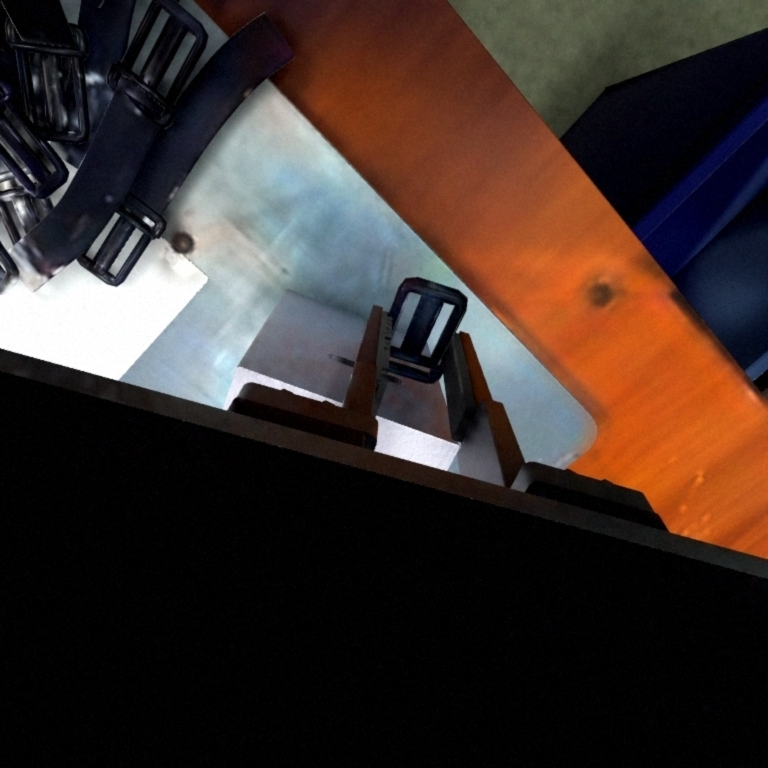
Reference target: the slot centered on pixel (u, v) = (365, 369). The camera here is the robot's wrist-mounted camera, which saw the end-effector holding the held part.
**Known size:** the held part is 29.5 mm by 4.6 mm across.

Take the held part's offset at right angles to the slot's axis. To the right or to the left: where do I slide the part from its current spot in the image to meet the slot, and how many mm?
To the left, 13 mm
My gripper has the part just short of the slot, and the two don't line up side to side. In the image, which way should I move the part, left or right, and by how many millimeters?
Left, 13 mm
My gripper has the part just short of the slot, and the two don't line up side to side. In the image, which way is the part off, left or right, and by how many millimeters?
Right, 13 mm
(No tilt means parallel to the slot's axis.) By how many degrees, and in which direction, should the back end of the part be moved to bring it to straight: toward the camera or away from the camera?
25°, away from the camera
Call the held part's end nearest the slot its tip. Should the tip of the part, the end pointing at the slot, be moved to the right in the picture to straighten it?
No
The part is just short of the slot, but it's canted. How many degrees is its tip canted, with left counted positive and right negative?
-2°
